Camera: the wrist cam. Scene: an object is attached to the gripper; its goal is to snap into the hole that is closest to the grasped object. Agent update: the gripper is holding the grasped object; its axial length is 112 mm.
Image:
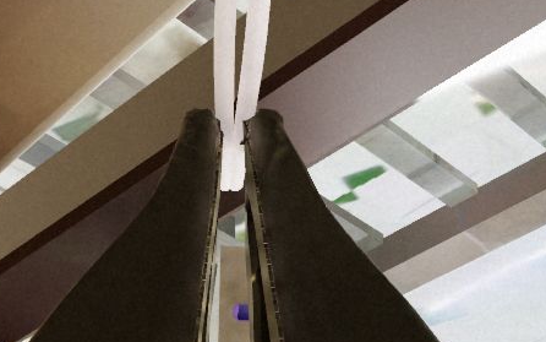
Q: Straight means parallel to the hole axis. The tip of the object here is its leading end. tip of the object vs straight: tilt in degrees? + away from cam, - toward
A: +18°

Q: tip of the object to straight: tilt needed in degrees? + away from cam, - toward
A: -18°

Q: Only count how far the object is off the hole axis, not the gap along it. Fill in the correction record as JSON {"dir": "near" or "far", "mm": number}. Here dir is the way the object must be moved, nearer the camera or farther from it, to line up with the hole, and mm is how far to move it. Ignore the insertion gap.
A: {"dir": "far", "mm": 1.4}

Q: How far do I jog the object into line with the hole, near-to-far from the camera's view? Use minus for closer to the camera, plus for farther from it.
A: +1.4 mm

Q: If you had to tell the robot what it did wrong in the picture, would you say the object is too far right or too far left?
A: I'd say it's too far left.

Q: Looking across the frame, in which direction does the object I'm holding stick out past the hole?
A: To the left.

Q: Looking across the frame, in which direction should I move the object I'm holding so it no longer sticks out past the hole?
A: To the right.
